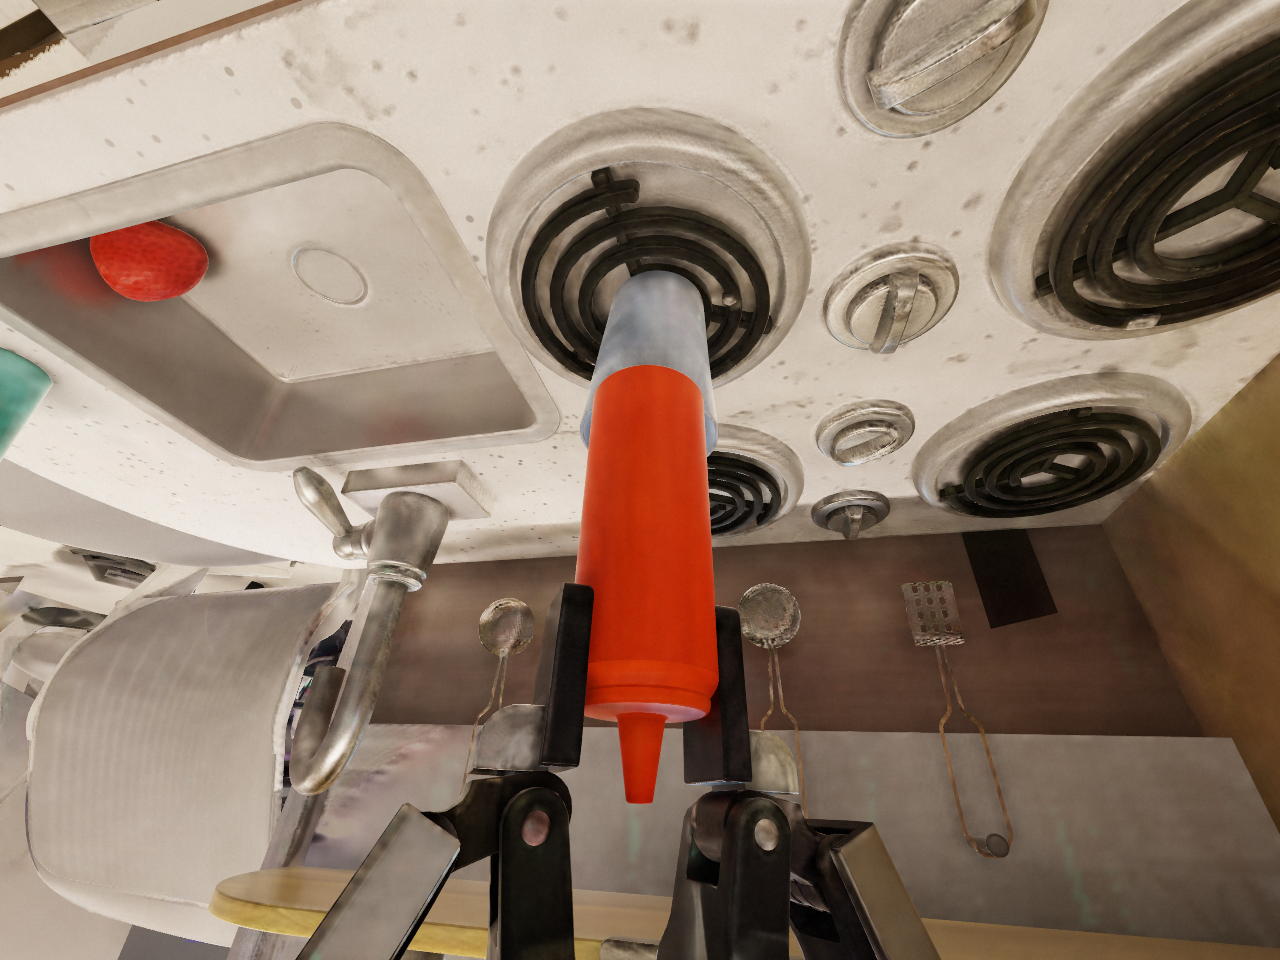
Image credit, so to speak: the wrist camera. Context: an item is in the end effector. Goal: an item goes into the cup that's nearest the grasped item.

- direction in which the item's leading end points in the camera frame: [0.03, -0.84, 0.54]
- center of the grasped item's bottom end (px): (648, 401)
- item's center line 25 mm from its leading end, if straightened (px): (645, 470)
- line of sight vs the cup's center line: 53 degrees
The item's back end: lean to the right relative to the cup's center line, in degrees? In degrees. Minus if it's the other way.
1
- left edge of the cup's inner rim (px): (582, 434)
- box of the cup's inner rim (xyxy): [583, 393, 715, 472]
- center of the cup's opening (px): (648, 437)
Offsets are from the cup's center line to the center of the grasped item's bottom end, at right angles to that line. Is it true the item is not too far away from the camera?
Yes
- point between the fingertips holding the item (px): (645, 601)
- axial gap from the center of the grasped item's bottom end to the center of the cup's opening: 5 mm
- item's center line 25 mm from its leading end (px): (646, 469)
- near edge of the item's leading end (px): (650, 361)
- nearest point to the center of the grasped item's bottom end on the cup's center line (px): (648, 448)
